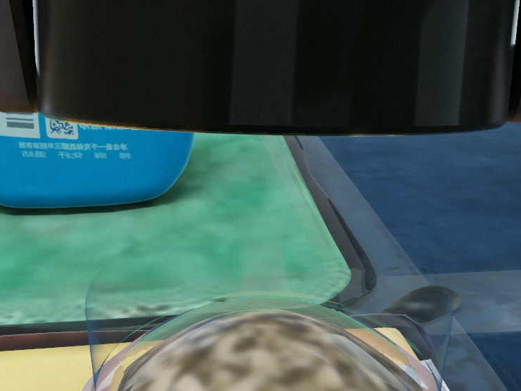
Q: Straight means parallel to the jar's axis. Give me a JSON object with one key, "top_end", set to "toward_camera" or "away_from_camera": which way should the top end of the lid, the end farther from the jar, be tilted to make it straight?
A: {"top_end": "toward_camera"}
